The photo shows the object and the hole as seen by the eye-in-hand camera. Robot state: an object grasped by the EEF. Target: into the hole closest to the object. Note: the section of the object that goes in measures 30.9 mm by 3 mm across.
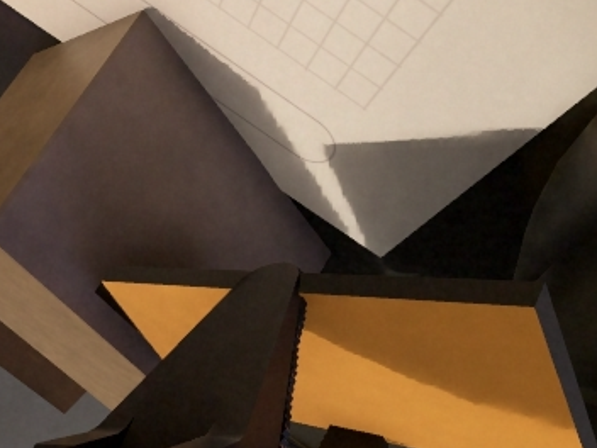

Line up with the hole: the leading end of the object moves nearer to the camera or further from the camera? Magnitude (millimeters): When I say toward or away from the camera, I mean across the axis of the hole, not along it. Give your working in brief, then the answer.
Leading end at [152, 336], hole at [162, 341]
Gap along the axis ≈ 3.8 mm
Pushed straight in, it lands at [138, 334]
Its miss has a component of 24.6 px nearer to the camera
Scale that way ≈ 4.84 px/mm
Offset = 24.6 / 4.84 = 5.1 mm
=> Further, 5.1 mm
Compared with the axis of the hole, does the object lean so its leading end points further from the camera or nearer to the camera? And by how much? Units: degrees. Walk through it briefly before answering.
Leading end at [152, 336]
50 mm back along its center line: [463, 383]
If it were straight, that would be at [432, 380]
The difference has a component of 34.5 px further from the camera
At about 5.1 px/mm, that's 34.5 / 5.1 = 6.8 mm
Its back end leans asin(6.8 / 50) = 8° that way, so its leading end points nearer to the camera
=> Nearer, 8°
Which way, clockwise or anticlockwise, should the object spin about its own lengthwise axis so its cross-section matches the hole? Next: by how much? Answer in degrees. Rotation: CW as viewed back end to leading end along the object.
Anticlockwise, 4°
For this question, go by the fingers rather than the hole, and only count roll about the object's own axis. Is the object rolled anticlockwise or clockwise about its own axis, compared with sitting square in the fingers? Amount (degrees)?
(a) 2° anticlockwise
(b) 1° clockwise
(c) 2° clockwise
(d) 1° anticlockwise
a
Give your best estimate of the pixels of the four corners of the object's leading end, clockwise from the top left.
[105, 265], [202, 384], [193, 399], [94, 280]
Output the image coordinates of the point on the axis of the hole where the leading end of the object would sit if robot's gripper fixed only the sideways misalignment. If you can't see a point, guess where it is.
[176, 343]
